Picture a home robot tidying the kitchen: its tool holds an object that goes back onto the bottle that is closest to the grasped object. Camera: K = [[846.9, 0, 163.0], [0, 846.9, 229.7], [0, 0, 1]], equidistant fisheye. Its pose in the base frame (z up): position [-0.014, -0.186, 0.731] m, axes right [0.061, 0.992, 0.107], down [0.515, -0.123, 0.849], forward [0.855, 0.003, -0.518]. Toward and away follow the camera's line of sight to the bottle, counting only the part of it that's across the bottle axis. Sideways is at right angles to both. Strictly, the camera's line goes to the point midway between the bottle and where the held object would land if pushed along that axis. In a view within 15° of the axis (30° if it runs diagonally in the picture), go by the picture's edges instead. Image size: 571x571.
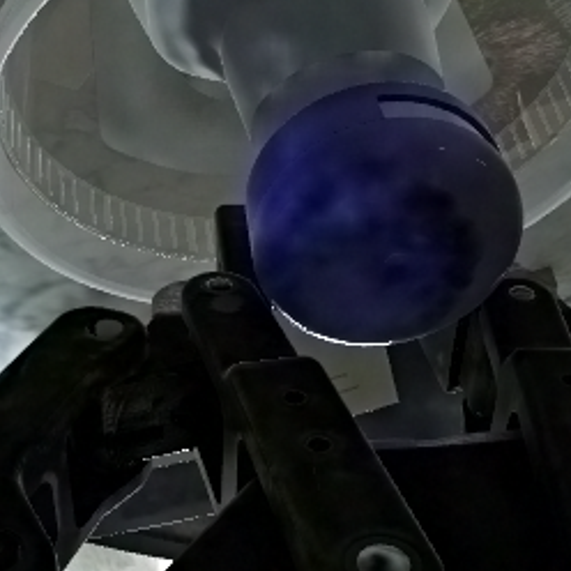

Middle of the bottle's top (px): (349,120)
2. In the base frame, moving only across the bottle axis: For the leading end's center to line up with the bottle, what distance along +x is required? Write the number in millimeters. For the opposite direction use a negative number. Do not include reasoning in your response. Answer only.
-8
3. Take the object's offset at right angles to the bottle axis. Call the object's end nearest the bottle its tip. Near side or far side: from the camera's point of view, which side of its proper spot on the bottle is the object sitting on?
Far side
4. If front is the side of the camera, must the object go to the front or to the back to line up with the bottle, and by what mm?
To the front, 9 mm.
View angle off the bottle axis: 54 deg
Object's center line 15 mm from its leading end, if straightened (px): (398,279)
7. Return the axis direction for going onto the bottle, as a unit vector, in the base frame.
[0.00, 0.00, -1.00]
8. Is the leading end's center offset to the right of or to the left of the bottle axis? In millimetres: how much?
Right, 1 mm
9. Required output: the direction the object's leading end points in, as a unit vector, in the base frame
[0.32, 0.07, -0.95]
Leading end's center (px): (374,193)
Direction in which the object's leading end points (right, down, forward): [-0.01, -0.65, 0.76]
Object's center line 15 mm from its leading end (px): (396,259)
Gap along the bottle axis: 8 mm
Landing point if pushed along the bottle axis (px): (362,151)
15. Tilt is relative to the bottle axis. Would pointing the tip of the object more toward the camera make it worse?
No
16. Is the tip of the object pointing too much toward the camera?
No
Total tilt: 19 deg
